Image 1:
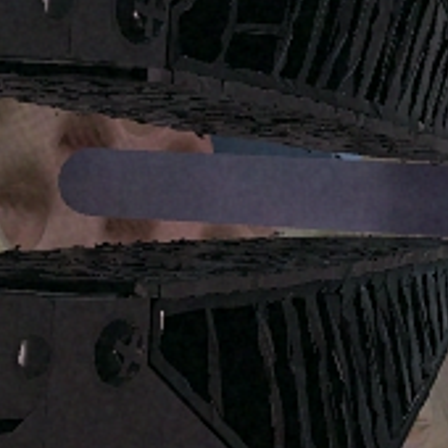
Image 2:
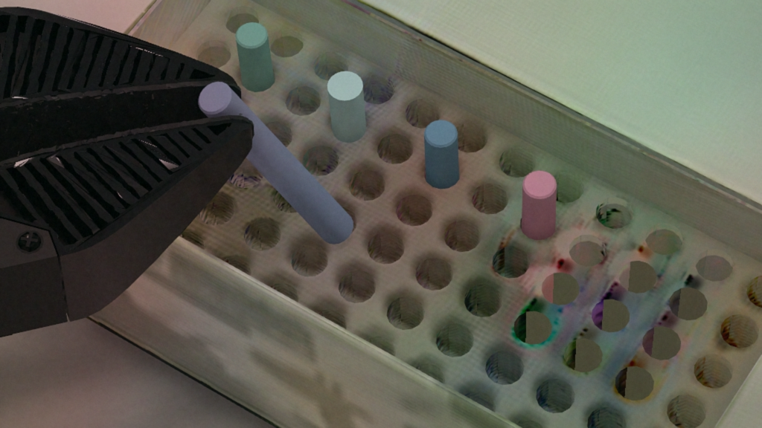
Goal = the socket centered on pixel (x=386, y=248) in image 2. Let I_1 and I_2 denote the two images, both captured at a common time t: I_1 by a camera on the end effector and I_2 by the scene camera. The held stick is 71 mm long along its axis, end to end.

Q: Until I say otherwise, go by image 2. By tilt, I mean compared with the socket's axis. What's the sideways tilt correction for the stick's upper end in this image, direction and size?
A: Right, 19°

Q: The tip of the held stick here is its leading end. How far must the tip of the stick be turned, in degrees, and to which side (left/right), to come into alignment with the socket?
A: 19 degrees, left

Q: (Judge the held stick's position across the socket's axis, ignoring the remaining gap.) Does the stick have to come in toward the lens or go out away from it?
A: in

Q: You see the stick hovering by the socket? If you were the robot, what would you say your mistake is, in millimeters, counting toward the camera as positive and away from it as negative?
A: -5.3 mm

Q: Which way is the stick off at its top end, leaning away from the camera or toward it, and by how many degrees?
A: Toward the camera, 5°

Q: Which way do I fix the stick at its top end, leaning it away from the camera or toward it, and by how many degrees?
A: Away from the camera, 5°

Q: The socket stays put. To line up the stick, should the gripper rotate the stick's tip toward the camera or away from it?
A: Rotate the tip 5° toward the camera.

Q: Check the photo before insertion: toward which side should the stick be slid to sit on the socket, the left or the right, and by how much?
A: The right, 11.3 mm

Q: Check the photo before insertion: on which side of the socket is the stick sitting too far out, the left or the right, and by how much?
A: The left, 11.3 mm
